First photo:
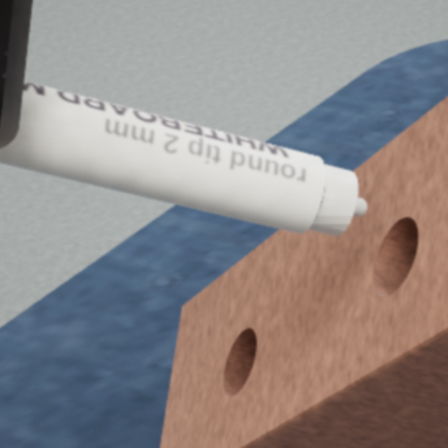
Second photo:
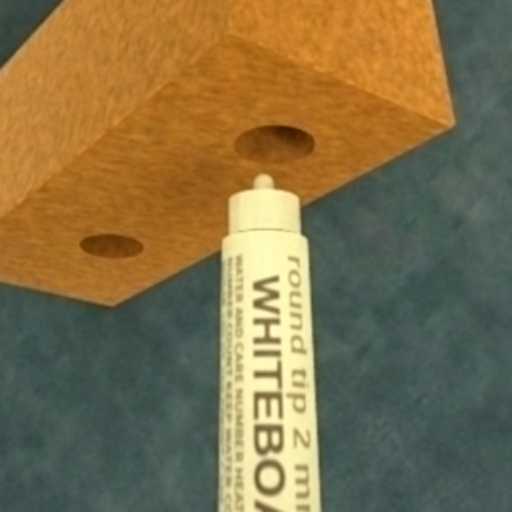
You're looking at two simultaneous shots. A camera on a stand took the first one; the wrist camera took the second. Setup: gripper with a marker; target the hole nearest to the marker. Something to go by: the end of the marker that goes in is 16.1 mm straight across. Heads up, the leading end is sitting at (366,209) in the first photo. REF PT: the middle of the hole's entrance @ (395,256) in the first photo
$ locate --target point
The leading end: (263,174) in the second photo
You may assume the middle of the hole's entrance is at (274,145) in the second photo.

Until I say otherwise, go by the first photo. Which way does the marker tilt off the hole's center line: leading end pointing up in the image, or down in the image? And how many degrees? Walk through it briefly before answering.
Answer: Leading end at (366,209)
50 mm back along its center line: (134,152)
If it were straight, that would be at (145,126)
The difference has a component of 27.8 px down in the image
At about 5.18 px/mm, that's 27.8 / 5.18 = 5.4 mm
Its back end leans asin(5.4 / 50) = 6° that way, so its leading end points up in the image
Answer: up, 6 deg
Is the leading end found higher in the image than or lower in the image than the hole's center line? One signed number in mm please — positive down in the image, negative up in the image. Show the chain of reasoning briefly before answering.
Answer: Leading end at (366,209), hole at (395,256)
Gap along the axis ≈ 9.9 mm
Pushed straight in, it lands at (407,224)
Its miss has a component of 34.1 px up in the image
Scale that way ≈ 4.85 px/mm
Offset = 34.1 / 4.85 = 7.0 mm
Answer: -7.0
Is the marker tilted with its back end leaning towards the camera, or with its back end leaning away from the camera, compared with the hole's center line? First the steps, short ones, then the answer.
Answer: If it were straight, the marker would be seen about 65° from end-on
It's seen about 68° from end-on
Its back end leans 68 - 65 = 3° away from the camera, so its leading end points towards the camera
Answer: away
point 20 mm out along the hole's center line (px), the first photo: (311,226)
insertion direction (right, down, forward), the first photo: [0.88, 0.31, 0.37]
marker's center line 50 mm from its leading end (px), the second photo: (268,474)
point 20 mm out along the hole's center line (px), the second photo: (277,238)
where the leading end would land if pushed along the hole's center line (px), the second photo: (262,130)
